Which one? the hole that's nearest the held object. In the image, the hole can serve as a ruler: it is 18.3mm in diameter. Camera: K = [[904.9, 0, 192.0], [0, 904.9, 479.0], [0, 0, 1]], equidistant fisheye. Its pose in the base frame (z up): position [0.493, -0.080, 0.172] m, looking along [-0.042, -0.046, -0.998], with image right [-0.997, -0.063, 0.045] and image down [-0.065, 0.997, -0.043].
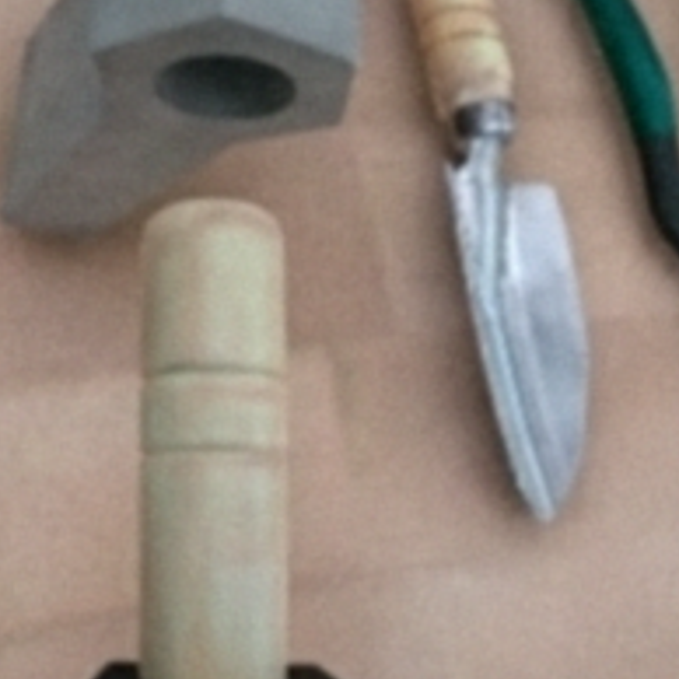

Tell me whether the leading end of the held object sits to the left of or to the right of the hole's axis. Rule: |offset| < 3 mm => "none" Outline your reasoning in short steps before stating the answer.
Leading end at (212,213), hole at (224,89)
Gap along the axis ≈ 17.1 mm
Pushed straight in, it lands at (219,88)
Its miss has a component of 5.0 px to the left
Scale that way ≈ 7.96 px/mm
Offset = 5.0 / 7.96 = 0.6 mm
So: none

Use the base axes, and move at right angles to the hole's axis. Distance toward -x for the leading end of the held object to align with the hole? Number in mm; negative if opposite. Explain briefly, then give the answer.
Move to the right ≈ 0.6 mm, along [-1.00, 0.00, 0.05]
Move away from the viewer ≈ 0.1 mm, along [-0.05, 0.00, -1.00]
x: 0.6 × -1.0 + 0.1 × -0.05 = -0.6 mm
So: 0.6

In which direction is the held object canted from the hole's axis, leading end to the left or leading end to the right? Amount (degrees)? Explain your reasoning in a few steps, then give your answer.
Leading end at (212,213)
50 mm back along its center line: (211,634)
If it were straight, that would be at (185,633)
The difference has a component of 26.5 px to the right
At about 8.67 px/mm, that's 26.5 / 8.67 = 3.1 mm
Its tail end leans asin(3.1 / 50) = 4° that way, so its leading end points to the left
So: 4° left

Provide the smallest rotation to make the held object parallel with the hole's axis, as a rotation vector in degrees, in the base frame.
[0, 0, -3]

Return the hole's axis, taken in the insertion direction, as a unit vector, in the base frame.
[0.00, -1.00, 0.00]

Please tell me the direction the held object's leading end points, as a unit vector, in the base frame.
[0.06, -1.00, 0.00]

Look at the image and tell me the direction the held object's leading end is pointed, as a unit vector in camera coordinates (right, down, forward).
[0.00, -1.00, 0.05]

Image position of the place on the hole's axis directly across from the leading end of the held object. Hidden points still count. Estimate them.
(217,213)

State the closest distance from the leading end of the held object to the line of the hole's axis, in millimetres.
0.6
